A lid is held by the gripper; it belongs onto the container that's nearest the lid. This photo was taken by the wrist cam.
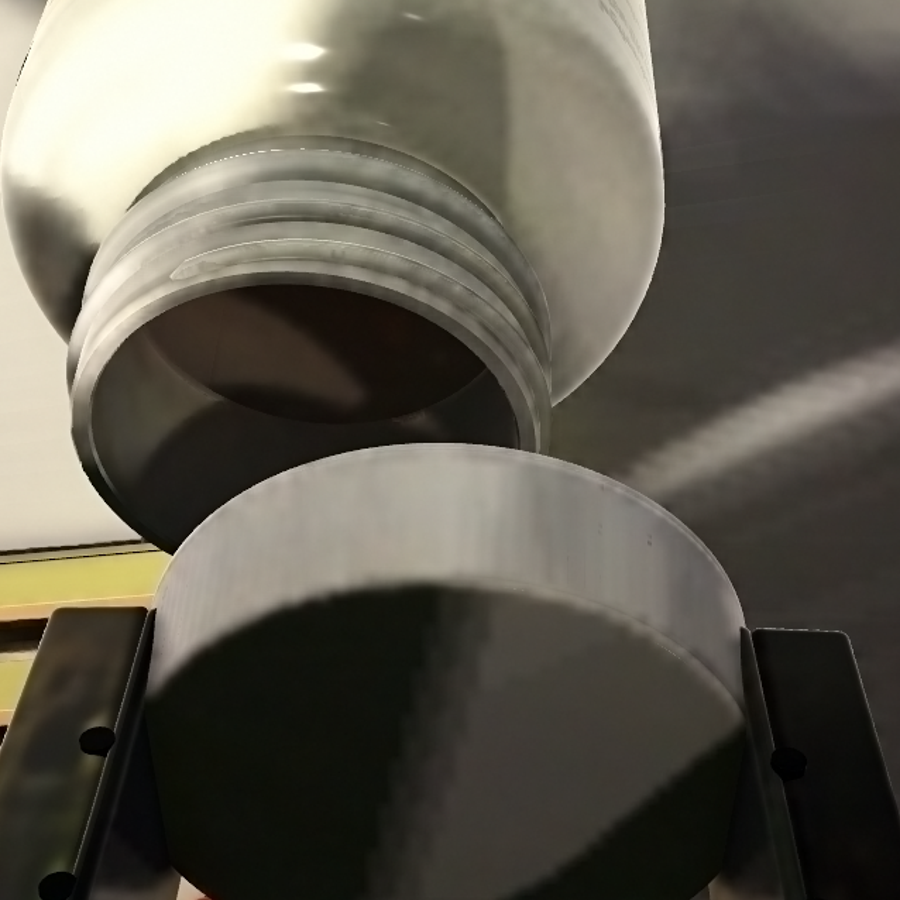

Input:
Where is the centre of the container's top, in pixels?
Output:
[302, 445]
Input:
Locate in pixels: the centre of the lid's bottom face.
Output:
[446, 659]
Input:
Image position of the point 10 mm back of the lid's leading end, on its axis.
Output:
[442, 782]
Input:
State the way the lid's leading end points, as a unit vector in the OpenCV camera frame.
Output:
[0.03, -0.64, 0.77]
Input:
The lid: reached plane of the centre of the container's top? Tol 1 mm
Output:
No
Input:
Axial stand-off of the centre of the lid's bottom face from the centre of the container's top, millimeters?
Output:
17.8 mm
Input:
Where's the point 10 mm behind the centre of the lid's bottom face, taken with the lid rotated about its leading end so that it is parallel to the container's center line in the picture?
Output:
[441, 788]
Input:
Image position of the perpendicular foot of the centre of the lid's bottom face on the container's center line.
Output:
[278, 638]
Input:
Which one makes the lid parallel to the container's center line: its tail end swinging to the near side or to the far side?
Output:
Far side
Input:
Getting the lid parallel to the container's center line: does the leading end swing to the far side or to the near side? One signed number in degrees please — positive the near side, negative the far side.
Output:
4
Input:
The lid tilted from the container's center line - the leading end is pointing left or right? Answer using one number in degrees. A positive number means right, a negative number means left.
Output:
0
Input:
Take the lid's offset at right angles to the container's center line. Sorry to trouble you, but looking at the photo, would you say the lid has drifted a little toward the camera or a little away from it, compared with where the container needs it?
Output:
away
